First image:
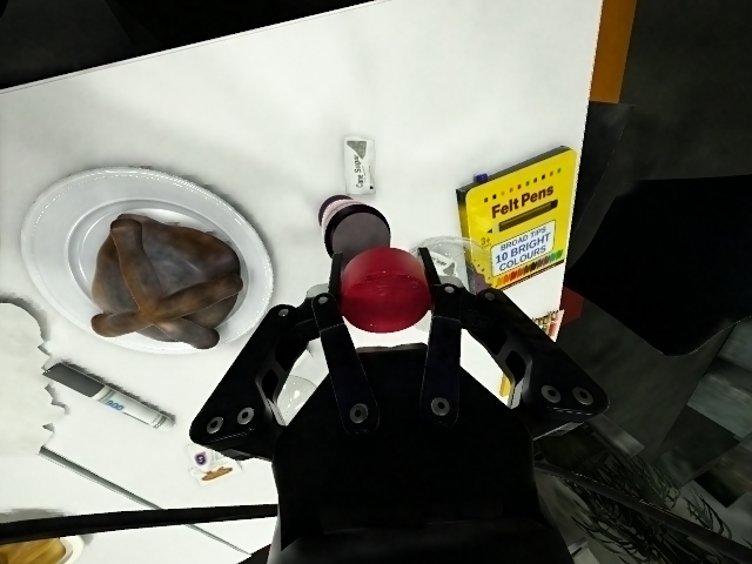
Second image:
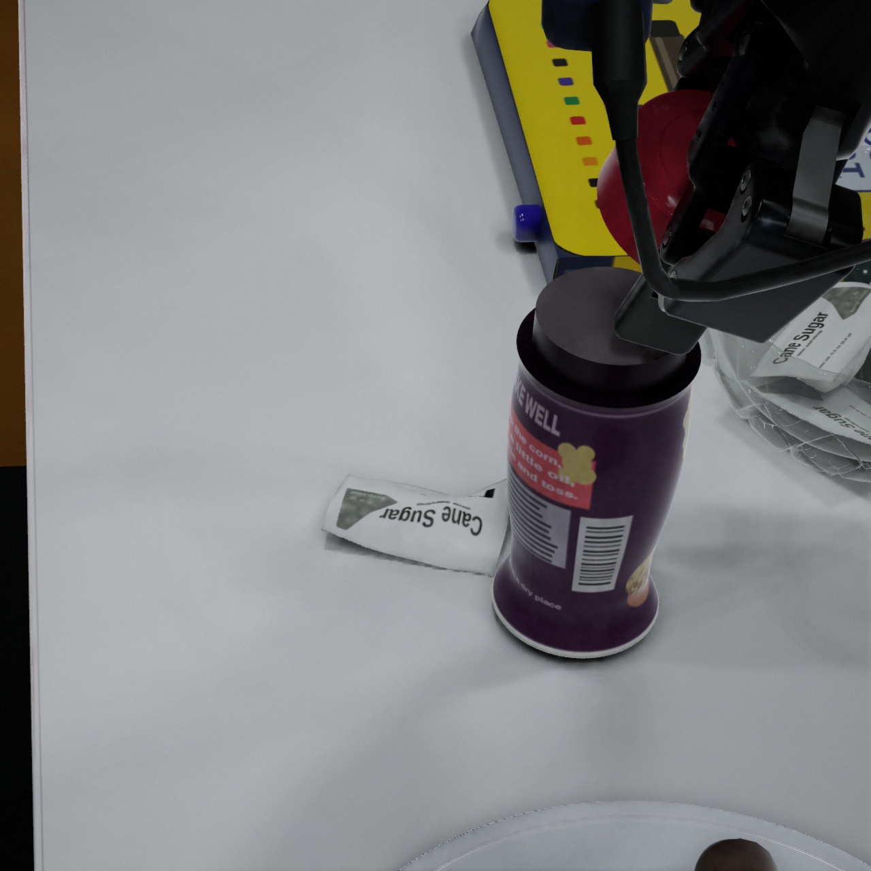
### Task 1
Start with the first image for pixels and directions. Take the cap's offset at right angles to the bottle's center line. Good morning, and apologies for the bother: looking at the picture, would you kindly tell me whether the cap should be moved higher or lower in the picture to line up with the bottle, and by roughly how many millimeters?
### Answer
Higher, by 14.7 mm
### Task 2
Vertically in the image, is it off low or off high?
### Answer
Low
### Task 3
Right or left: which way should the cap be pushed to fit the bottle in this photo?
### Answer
It should be pushed to the left.
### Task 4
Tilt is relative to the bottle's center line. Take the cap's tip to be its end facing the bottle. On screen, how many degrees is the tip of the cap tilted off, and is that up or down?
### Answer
17°, up
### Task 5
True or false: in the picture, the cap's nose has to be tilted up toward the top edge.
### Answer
False
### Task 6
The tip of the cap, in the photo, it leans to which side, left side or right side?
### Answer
right
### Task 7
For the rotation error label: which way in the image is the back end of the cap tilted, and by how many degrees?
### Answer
Left, 12°
